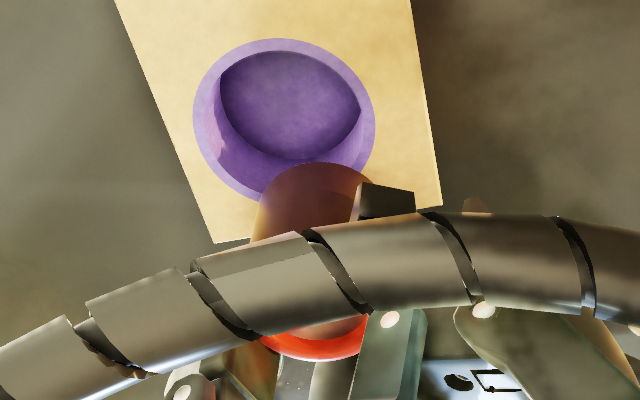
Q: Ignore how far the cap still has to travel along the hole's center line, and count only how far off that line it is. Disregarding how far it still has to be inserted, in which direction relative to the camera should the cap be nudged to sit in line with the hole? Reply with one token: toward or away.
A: toward
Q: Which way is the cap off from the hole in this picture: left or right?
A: right
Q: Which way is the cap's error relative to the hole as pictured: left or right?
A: Right
